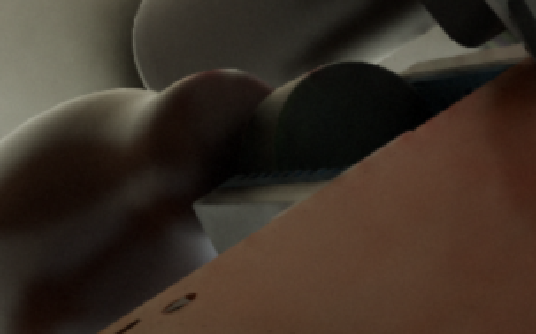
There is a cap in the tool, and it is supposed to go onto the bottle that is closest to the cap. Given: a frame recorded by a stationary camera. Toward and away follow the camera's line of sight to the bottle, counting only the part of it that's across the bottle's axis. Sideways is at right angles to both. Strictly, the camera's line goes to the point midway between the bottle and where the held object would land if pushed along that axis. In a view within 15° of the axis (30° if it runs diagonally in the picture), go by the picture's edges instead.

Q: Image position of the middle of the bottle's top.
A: [240, 136]
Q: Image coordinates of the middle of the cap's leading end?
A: [322, 171]
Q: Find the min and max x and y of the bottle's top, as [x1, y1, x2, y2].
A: [183, 76, 297, 197]
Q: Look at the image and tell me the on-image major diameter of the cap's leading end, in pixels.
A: 189 px
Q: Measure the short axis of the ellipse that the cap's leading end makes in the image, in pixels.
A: 162 px
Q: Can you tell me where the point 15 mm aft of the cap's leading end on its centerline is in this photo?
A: [365, 153]
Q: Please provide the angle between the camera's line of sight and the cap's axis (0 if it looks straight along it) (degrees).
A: 30°
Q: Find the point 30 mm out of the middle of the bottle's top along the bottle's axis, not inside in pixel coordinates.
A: [320, 86]
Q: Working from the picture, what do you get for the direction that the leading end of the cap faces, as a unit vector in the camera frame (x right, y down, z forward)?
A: [-0.39, 0.24, 0.89]
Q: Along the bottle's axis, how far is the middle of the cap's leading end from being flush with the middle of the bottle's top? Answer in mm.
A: 3.4 mm
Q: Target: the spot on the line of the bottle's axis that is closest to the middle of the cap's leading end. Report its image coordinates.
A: [248, 130]
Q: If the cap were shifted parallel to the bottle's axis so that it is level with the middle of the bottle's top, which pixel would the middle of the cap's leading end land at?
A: [313, 176]
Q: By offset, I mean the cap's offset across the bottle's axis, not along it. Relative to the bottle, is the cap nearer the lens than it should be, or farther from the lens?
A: Farther
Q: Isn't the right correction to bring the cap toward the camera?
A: Yes
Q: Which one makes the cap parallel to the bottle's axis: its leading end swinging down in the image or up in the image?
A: Down
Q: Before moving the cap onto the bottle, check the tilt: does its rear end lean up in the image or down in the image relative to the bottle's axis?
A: Down
